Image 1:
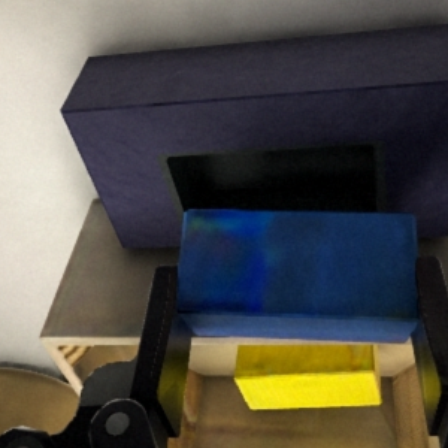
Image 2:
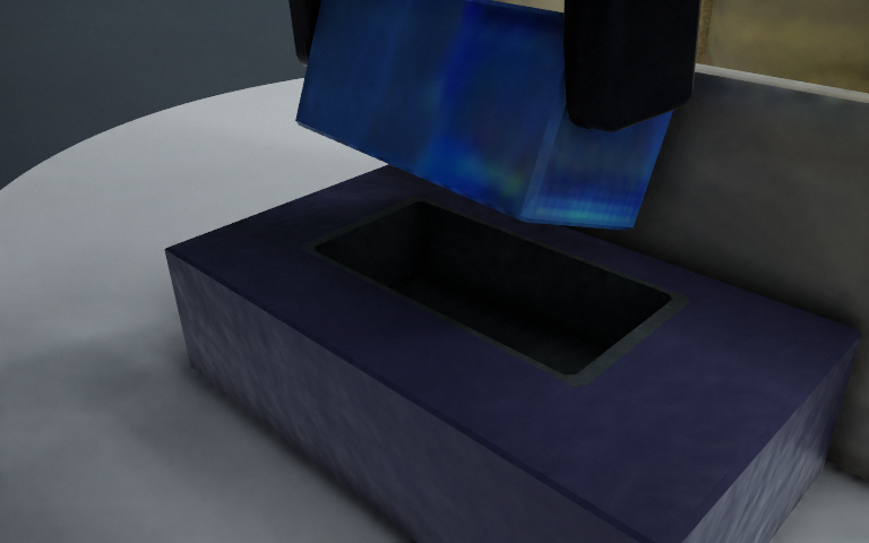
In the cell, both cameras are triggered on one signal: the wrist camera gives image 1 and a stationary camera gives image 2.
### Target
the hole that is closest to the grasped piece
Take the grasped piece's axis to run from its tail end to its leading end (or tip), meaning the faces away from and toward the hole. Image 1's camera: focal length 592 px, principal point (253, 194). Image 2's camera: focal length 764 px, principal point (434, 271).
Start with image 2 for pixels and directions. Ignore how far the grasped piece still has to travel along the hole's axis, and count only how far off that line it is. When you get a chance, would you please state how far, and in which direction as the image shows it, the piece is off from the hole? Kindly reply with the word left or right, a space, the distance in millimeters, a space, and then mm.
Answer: left 5 mm
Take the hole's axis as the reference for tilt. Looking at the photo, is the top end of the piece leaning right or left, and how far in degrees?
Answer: Right, 16°
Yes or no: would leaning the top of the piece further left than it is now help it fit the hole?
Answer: yes
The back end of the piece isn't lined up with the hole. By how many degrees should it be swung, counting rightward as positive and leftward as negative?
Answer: -16°
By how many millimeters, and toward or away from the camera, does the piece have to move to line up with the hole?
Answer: 6 mm toward the camera.
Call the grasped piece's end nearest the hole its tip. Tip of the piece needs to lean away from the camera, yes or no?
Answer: Yes
